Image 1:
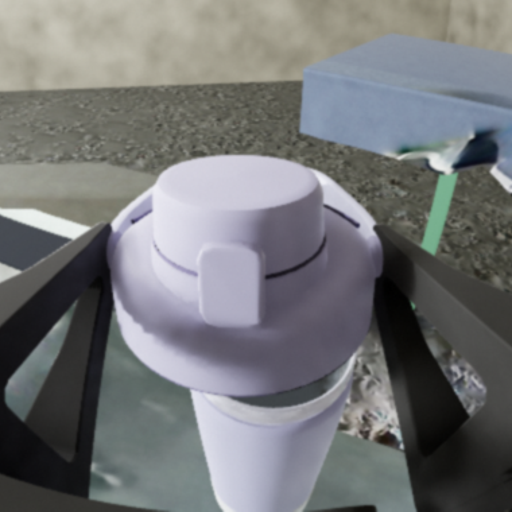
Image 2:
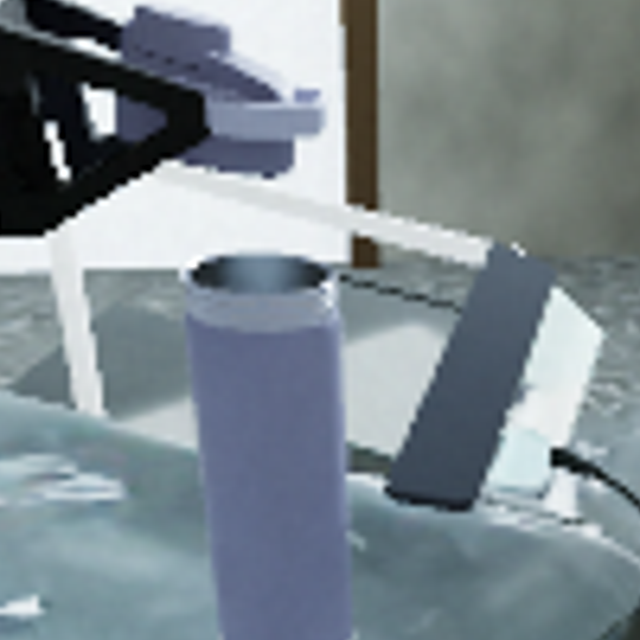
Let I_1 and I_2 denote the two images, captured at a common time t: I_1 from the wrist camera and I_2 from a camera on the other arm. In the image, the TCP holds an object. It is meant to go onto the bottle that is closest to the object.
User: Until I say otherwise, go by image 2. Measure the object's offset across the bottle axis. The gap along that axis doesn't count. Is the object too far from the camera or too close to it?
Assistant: Too far from the camera, by 12 mm.

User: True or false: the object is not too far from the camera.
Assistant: False

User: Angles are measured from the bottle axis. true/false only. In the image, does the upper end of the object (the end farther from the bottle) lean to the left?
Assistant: false

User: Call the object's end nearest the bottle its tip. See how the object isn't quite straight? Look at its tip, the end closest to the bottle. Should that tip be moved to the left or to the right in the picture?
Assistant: Right

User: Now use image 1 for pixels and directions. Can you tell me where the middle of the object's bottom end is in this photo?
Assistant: [244, 306]

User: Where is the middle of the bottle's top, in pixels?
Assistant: [272, 340]

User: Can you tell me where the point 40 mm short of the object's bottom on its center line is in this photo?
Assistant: [241, 177]

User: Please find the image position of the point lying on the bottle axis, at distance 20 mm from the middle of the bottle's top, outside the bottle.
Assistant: [274, 307]

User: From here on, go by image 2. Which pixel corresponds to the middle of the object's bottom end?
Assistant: [205, 151]

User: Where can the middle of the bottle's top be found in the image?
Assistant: [259, 271]

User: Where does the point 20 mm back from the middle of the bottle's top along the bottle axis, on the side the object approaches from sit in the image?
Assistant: [255, 218]

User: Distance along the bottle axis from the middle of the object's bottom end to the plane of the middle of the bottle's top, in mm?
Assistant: 41 mm

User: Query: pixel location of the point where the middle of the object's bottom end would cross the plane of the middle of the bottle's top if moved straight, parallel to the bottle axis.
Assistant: [216, 263]

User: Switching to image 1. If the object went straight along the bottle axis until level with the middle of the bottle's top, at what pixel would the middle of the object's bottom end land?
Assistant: [244, 380]

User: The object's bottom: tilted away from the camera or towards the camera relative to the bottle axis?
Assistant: Towards

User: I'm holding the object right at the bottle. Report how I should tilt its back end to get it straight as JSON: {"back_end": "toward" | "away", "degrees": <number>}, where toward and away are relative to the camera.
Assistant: {"back_end": "toward", "degrees": 10}
